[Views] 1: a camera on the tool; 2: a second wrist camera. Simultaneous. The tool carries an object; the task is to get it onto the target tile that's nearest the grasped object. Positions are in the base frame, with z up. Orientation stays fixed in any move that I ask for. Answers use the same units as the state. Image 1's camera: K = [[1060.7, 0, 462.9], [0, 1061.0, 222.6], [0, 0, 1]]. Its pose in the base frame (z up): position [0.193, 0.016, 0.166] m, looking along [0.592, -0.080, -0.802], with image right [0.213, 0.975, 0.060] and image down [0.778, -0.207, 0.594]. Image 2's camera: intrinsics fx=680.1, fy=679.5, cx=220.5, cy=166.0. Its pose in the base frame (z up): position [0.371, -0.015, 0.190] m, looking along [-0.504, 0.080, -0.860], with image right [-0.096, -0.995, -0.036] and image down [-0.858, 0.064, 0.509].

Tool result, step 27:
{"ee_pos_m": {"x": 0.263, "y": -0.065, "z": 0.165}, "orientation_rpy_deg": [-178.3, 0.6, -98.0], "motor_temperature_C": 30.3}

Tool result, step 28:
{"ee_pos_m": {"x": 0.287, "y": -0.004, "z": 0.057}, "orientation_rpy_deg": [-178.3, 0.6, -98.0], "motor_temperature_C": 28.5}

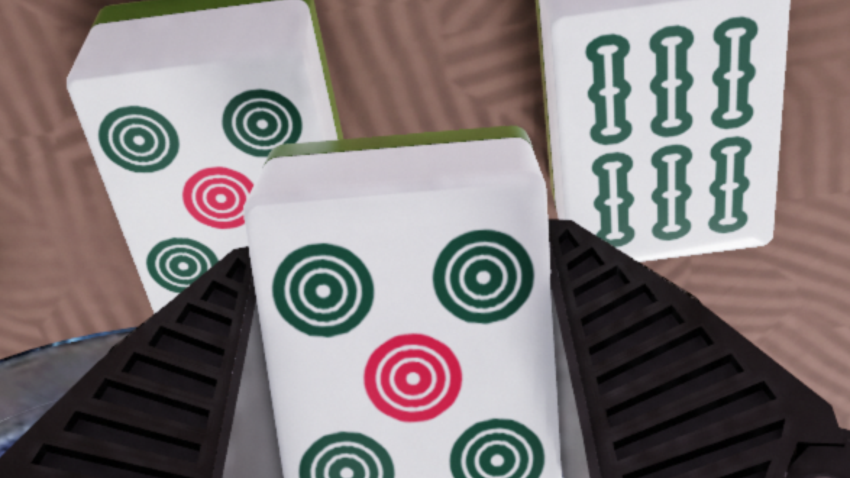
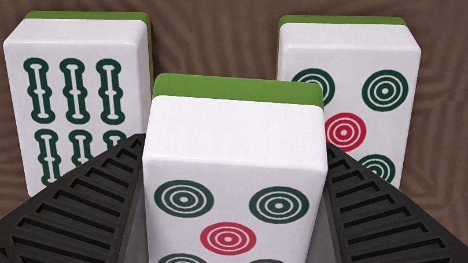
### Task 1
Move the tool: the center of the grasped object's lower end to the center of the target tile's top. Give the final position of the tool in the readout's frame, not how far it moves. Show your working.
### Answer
Now at {"x": 0.287, "y": -0.004, "z": 0.057}
Move by {"x": -0.009, "y": -0.029, "z": -0.023}
x: 0.287 - 0.009 = 0.278
y: -0.004 - 0.029 = -0.033
z: 0.057 - 0.023 = 0.034
Final answer: {"x": 0.278, "y": -0.033, "z": 0.034}
